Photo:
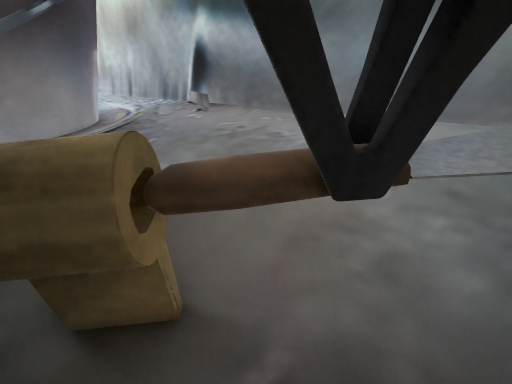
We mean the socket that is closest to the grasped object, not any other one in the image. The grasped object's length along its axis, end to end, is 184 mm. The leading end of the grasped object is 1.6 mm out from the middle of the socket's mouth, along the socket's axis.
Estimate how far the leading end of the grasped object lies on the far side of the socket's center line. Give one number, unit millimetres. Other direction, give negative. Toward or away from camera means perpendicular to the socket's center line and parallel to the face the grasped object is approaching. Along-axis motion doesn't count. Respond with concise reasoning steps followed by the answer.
Leading end at (152, 190), socket at (146, 198)
Gap along the axis ≈ 1.6 mm
Pushed straight in, it lands at (147, 191)
Its miss has a component of 1.8 px away from the camera
Scale that way ≈ 1.12 px/mm
Offset = 1.8 / 1.12 = 1.6 mm
Answer: 1.6
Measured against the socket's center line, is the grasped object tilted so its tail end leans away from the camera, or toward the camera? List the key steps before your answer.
If it were straight, the grasped object would be seen about 71° from end-on
It's seen about 66° from end-on
Its tail end leans 71 - 66 = 5° toward the camera, so its leading end points away from the camera
Answer: toward
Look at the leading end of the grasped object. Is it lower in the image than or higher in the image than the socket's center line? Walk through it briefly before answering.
Leading end at (152, 190), socket at (146, 198)
Gap along the axis ≈ 1.6 mm
Pushed straight in, it lands at (147, 191)
Its miss has a component of 6.9 px up in the image
Scale that way ≈ 3.03 px/mm
Offset = 6.9 / 3.03 = 2.3 mm
Answer: higher
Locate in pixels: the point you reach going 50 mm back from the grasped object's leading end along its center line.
(302, 173)
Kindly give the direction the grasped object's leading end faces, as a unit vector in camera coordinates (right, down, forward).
[-0.99, 0.11, 0.06]
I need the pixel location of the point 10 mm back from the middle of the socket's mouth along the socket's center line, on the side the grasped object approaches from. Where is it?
(177, 195)
